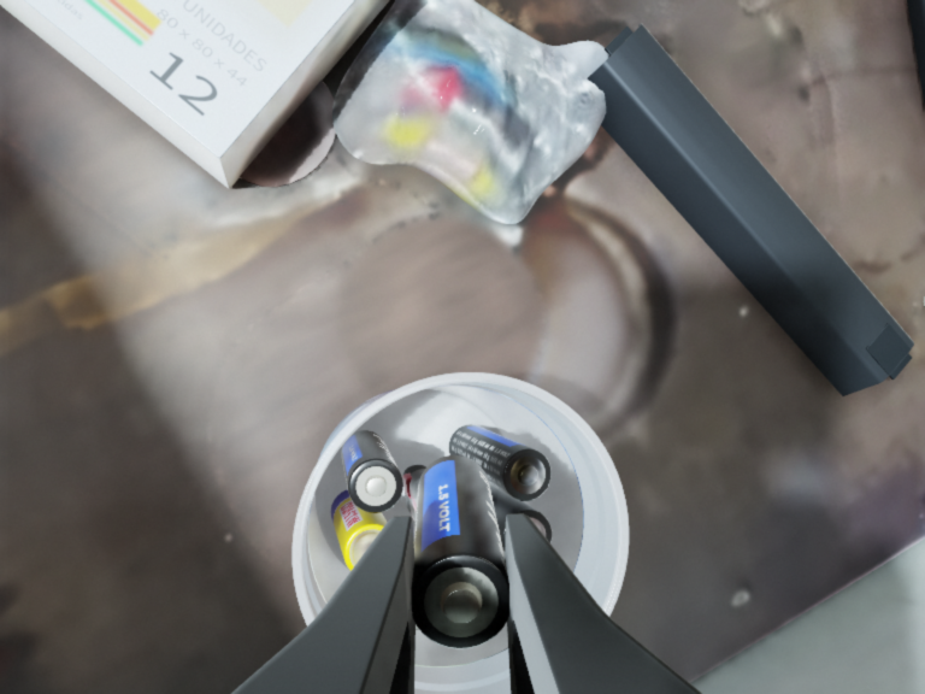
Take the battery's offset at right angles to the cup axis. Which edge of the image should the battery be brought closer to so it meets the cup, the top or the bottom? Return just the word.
bottom
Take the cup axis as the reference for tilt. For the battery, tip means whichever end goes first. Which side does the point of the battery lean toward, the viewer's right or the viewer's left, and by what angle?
The viewer's right, 11°
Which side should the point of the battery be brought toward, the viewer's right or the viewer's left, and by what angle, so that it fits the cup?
The viewer's left, 11°
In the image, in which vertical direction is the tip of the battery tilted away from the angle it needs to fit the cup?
Up
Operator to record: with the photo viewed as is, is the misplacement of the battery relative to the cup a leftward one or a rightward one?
Leftward
